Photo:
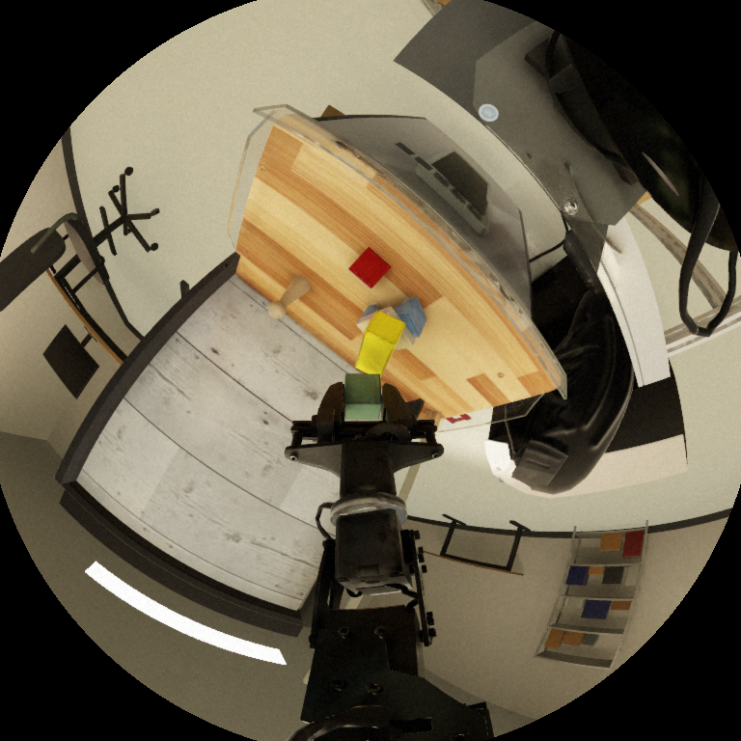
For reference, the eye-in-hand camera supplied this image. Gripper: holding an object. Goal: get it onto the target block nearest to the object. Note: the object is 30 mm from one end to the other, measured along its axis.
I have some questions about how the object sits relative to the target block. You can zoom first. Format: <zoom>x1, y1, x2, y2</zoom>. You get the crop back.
<zoom>290, 290, 440, 440</zoom>
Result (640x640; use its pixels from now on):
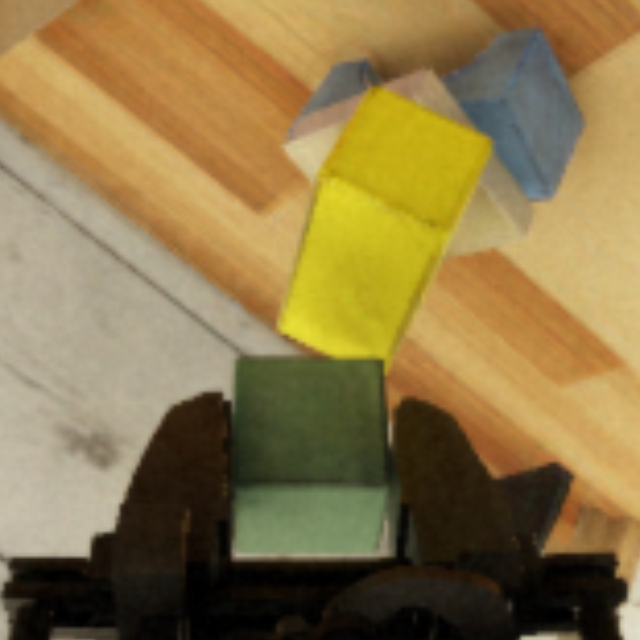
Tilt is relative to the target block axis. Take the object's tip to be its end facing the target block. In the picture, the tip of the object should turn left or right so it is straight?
right
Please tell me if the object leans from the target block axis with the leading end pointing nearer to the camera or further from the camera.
Further
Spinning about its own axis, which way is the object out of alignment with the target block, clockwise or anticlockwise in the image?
It's out anticlockwise.
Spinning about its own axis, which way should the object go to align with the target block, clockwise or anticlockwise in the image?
It should go clockwise.
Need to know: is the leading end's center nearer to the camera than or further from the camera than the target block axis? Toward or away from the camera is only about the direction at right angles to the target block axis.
Further
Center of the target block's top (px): [352, 289]
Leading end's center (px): [306, 395]
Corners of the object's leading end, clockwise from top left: [233, 352], [384, 354], [372, 433], [235, 432]
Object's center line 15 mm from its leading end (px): [308, 457]
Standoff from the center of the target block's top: 23.6 mm
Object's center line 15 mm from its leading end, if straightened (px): [275, 453]
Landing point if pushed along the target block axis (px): [351, 310]
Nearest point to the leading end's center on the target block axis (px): [306, 375]
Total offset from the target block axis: 7.4 mm
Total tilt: 25 degrees
